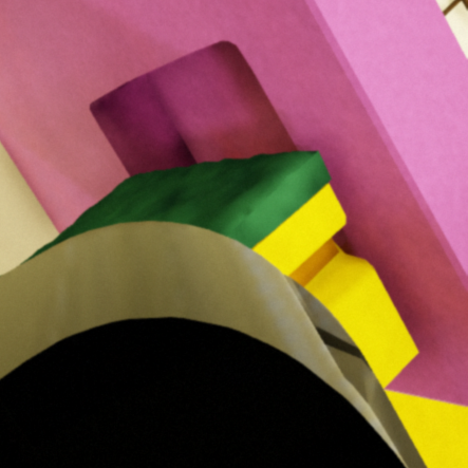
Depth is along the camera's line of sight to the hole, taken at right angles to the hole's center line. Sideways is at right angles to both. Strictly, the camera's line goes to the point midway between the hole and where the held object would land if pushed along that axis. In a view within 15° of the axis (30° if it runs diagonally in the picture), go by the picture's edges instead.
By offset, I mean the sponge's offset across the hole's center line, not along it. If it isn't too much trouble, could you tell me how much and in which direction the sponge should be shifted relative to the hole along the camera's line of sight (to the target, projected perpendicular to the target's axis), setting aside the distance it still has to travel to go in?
4.0 mm away from the camera
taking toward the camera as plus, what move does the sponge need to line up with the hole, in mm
-4.0 mm
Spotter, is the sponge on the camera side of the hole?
Yes
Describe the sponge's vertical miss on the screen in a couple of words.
Too far down
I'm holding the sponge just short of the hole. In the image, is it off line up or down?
down
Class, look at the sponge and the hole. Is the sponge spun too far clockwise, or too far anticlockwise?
clockwise
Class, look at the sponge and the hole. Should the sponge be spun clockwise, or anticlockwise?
anticlockwise
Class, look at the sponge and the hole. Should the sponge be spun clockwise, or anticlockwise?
anticlockwise
